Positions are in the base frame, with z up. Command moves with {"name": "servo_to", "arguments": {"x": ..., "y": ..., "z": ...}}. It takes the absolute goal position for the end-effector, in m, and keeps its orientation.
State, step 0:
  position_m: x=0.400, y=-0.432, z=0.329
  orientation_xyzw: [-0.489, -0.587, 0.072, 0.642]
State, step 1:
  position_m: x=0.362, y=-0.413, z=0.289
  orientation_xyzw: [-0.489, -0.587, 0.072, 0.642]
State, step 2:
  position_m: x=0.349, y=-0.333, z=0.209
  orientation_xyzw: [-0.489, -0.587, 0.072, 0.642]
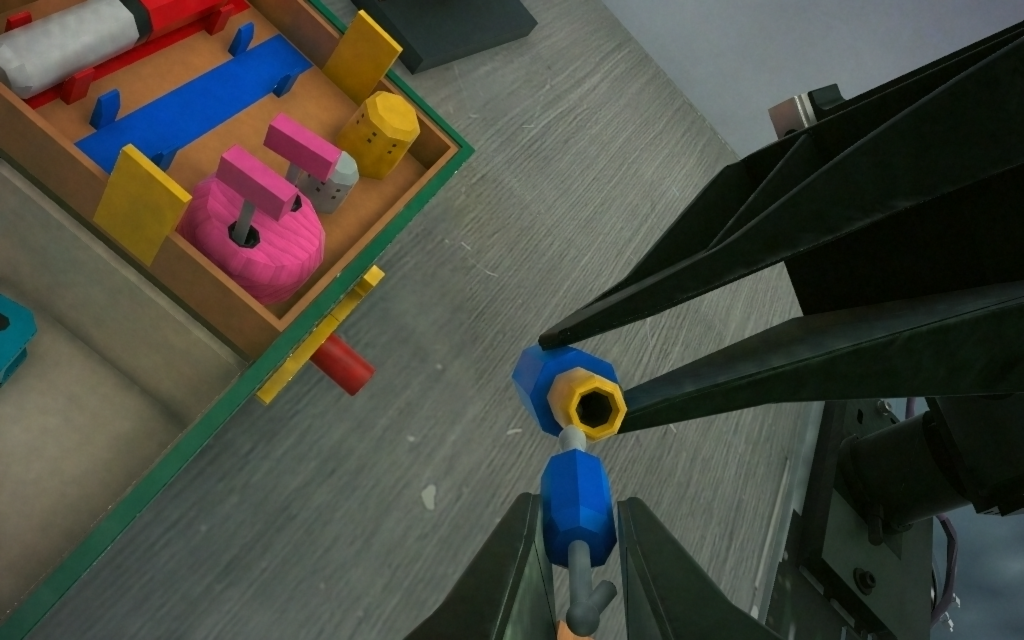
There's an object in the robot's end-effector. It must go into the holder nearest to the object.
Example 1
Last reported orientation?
[-0.489, -0.587, 0.072, 0.642]
